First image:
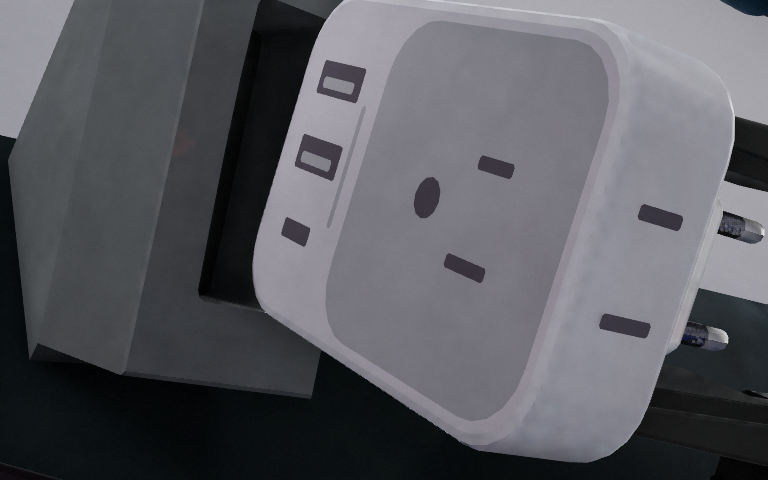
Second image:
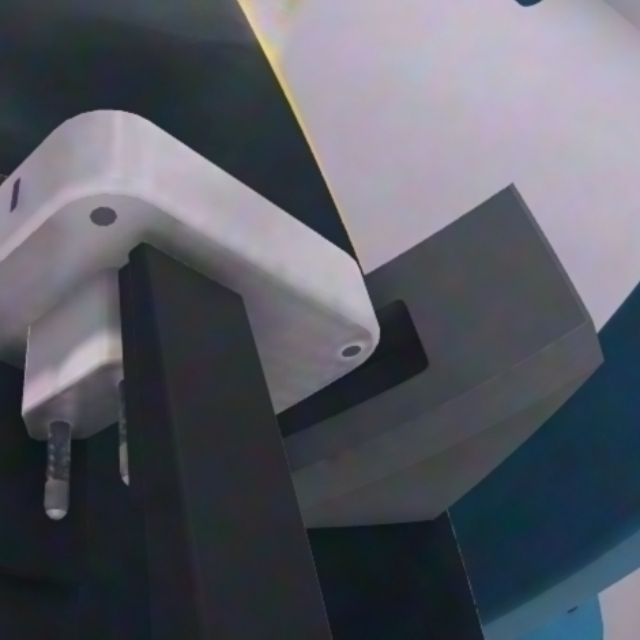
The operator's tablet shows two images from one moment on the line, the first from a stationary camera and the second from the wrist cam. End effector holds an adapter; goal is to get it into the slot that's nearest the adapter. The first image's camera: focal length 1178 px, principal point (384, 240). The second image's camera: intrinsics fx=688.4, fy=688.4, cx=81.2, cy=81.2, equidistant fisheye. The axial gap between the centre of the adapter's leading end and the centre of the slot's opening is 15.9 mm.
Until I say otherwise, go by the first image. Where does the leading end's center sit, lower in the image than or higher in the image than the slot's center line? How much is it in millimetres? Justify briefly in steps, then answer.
Leading end at (327, 156), slot at (273, 158)
Gap along the axis ≈ 15.9 mm
Pushed straight in, it lands at (279, 153)
Its miss has a component of 5.8 px up in the image
Scale that way ≈ 5.07 px/mm
Offset = 5.8 / 5.07 = 1.1 mm
Final answer: higher, 1.1 mm
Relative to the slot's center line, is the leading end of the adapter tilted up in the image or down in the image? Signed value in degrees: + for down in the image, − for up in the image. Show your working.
Leading end at (327, 156)
50 mm back along its center line: (482, 213)
If it were straight, that would be at (520, 167)
The difference has a component of 47.5 px down in the image
At about 6.5 px/mm, that's 47.5 / 6.5 = 7.3 mm
Its rear end leans asin(7.3 / 50) = 8° that way, so its leading end points up in the image
Final answer: -8
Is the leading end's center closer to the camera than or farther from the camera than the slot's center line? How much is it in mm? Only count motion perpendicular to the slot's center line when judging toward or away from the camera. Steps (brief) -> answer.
The first image: leading end at (327, 156), slot at (273, 158)
The second image: leading end at (292, 368), slot at (314, 382)
Let g be the gap along the axis, d the offset away from the first image's camera, and s the offset downward in the first image
s ≈ -1.2 mm
In the first image it looks 10.1 mm out along the axis: 0.56 g + 0.83 d = 10.1
In the second image it looks 6.6 mm out along the axis: 0.51 g - 0.76 d + 0.4 s = 6.6
Solving: g = 16.0 mm, d = 1.4 mm
Final answer: farther, 1.4 mm
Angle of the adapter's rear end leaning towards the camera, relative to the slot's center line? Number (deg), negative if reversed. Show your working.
If it were straight, the adapter would be seen about 37° from end-on
It's seen about 30° from end-on
Its rear end leans 37 - 30 = 7° closer to the camera, so its leading end points farther from the camera
Final answer: 7
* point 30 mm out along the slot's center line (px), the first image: (368, 164)
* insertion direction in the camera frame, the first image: [-0.63, -0.09, 0.77]
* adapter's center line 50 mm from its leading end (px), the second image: (138, 294)
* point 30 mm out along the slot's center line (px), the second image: (258, 349)
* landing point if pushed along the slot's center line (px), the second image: (320, 384)
